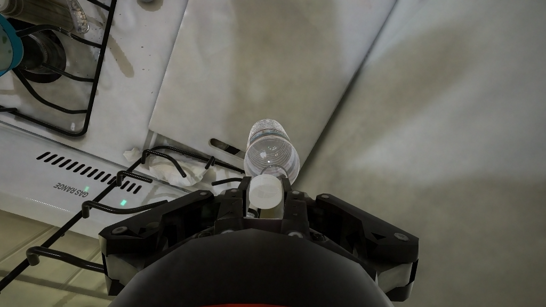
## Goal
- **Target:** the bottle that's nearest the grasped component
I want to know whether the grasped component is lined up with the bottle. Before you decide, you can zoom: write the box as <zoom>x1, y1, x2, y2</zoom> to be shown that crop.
<zoom>210, 140, 310, 240</zoom>
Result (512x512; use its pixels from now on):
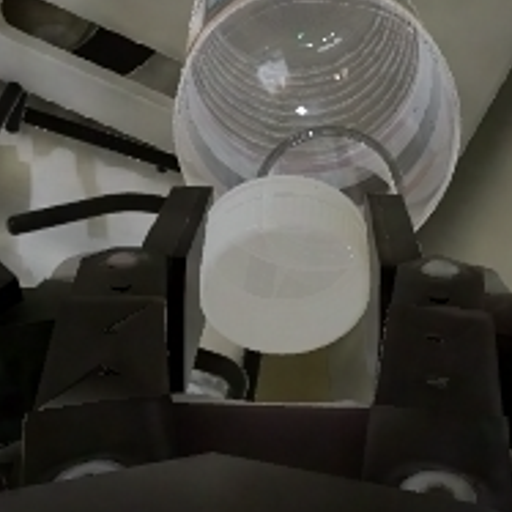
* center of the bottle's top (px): [329, 198]
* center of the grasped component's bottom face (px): [283, 243]
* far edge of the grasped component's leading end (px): [293, 307]
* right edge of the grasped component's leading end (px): [368, 236]
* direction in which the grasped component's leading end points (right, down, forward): [-0.04, -0.49, 0.87]
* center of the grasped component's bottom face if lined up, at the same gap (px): [337, 241]
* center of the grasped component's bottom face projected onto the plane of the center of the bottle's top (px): [281, 200]
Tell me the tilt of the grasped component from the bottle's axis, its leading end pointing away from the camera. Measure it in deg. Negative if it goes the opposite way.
-11
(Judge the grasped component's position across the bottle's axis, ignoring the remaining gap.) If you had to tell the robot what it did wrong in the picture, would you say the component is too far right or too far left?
I'd say it's too far left.
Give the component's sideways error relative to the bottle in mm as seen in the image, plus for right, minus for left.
-9.0 mm
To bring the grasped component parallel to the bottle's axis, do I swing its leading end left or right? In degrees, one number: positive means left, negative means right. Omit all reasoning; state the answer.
3
